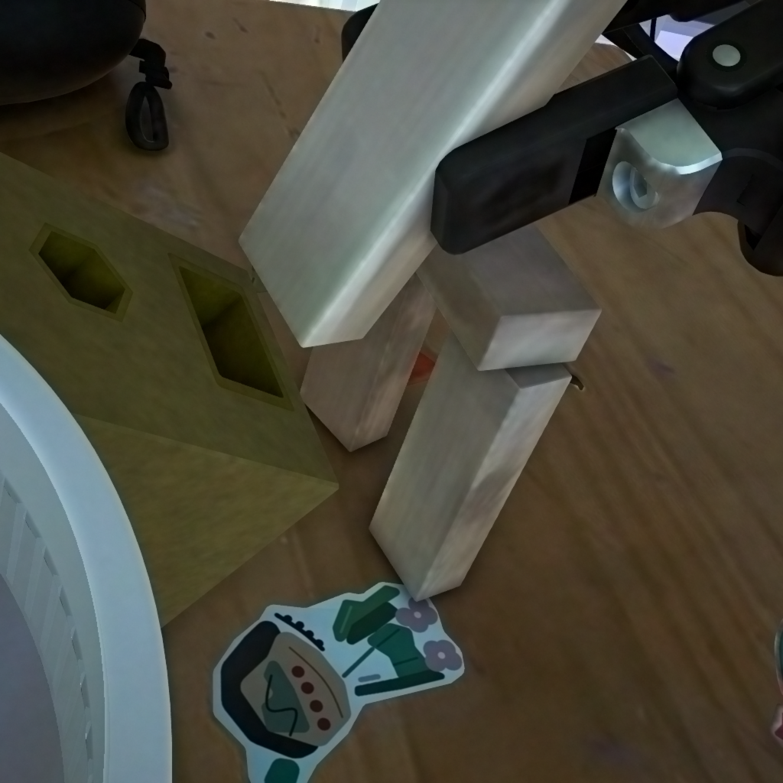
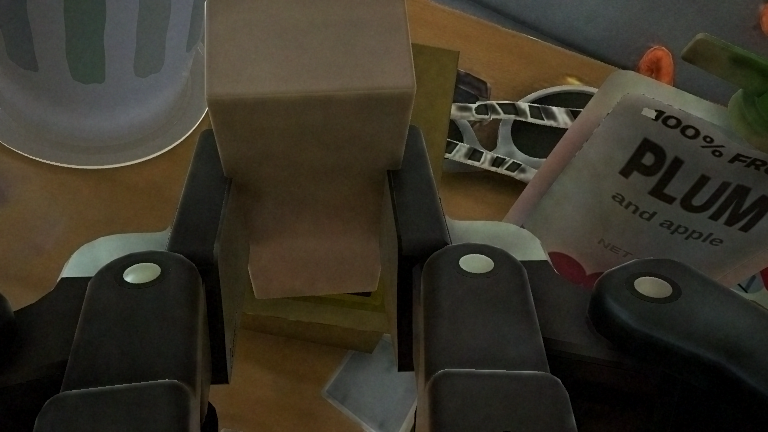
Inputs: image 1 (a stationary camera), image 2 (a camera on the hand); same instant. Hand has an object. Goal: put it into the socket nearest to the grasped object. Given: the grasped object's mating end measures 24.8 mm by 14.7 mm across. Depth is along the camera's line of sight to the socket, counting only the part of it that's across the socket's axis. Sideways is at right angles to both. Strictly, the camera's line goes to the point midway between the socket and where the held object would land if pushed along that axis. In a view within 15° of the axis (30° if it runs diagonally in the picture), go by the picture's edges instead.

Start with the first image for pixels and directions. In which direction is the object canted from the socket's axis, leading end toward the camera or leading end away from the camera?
away
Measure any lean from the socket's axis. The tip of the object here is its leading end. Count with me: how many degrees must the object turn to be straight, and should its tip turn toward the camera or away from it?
18.5 degrees, toward the camera.
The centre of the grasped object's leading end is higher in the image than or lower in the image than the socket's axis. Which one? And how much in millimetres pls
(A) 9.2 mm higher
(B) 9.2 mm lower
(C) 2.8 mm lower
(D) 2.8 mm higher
C
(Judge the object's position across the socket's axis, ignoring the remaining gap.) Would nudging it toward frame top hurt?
No
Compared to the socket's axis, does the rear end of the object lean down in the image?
no
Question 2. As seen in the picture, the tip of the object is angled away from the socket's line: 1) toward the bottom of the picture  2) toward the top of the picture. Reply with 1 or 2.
1
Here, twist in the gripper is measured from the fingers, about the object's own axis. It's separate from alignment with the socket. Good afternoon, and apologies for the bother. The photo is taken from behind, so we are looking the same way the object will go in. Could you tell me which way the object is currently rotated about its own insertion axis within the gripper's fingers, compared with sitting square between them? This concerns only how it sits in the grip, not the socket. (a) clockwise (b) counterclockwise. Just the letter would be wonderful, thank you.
b
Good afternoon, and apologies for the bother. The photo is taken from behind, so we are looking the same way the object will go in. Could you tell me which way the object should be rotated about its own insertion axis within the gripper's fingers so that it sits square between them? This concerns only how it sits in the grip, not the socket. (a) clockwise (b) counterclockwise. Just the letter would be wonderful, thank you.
a
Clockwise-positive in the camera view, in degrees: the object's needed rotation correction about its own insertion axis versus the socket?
12.3°
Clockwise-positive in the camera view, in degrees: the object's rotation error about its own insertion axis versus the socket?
-12.3°
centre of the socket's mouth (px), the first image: [230, 331]
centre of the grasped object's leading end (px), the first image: [299, 290]
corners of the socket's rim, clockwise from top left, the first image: [177, 264], [240, 293], [284, 399], [220, 376]
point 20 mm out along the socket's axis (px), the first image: [306, 263]
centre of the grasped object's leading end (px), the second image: [314, 262]
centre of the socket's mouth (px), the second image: [328, 259]
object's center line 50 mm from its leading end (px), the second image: [311, 144]
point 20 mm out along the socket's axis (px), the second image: [330, 260]
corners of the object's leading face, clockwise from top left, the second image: [253, 233], [371, 226], [377, 292], [255, 300]
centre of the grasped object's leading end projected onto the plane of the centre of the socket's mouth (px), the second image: [314, 261]
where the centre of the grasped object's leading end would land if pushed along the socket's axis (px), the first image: [239, 345]
